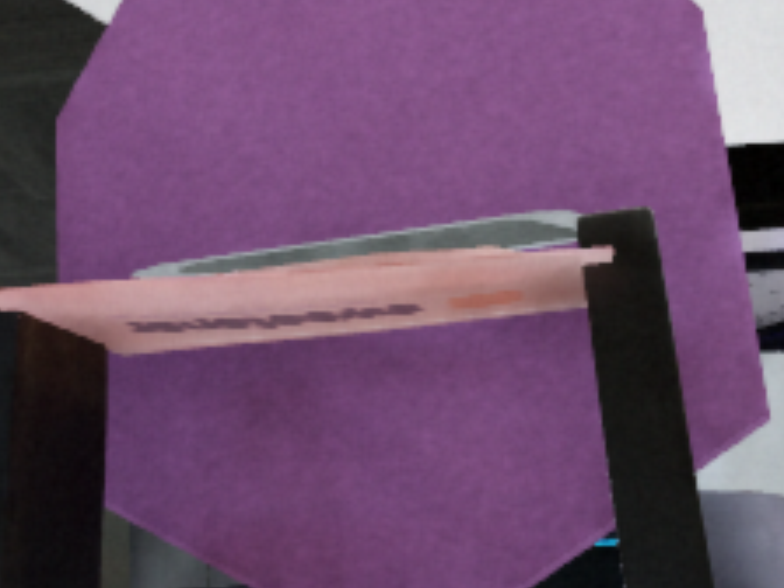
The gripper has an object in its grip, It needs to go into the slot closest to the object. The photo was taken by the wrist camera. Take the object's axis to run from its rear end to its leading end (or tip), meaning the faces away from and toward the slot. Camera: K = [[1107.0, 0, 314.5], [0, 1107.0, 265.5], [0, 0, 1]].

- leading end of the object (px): (349, 332)
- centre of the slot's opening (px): (371, 252)
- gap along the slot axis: 0.0320 m
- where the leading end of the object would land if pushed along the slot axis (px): (397, 366)
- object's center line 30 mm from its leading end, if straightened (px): (279, 284)

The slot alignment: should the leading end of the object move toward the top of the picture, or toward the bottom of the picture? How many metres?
up, 0.0179 m

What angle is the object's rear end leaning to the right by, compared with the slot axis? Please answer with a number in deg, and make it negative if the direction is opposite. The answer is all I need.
0

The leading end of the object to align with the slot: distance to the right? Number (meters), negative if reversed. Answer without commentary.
-0.0039
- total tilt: 1°
